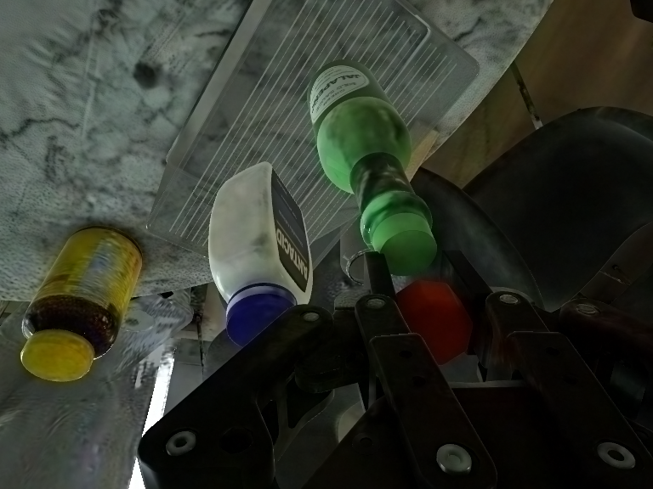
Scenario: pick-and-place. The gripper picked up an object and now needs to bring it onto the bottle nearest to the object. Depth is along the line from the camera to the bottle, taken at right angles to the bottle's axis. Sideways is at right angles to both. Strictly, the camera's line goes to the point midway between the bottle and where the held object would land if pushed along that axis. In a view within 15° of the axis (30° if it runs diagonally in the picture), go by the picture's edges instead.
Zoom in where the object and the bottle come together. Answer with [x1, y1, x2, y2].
[320, 210, 510, 400]
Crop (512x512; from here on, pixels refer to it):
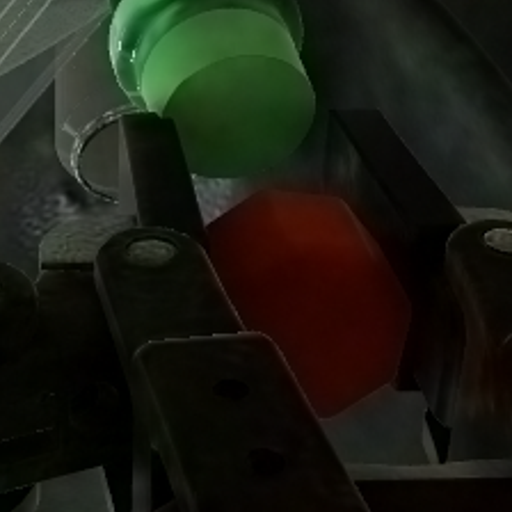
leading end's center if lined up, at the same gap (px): (292, 252)
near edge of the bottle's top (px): (214, 61)
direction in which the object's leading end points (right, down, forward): [-0.01, -0.39, 0.92]
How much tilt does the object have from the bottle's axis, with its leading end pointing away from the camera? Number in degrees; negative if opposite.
15
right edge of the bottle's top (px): (314, 89)
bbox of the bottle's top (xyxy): [158, 54, 315, 180]
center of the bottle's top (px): (237, 119)
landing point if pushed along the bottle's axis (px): (230, 142)
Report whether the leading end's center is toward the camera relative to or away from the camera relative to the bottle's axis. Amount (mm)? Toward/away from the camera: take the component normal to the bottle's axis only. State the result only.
away, 3.4 mm
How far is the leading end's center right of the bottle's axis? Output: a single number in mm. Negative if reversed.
-2.1
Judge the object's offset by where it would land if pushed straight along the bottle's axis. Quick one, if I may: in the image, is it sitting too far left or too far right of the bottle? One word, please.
left
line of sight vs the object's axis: 34 degrees
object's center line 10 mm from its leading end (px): (302, 322)
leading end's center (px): (283, 276)
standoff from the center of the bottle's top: 25.7 mm
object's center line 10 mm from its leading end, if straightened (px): (308, 338)
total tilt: 15 degrees
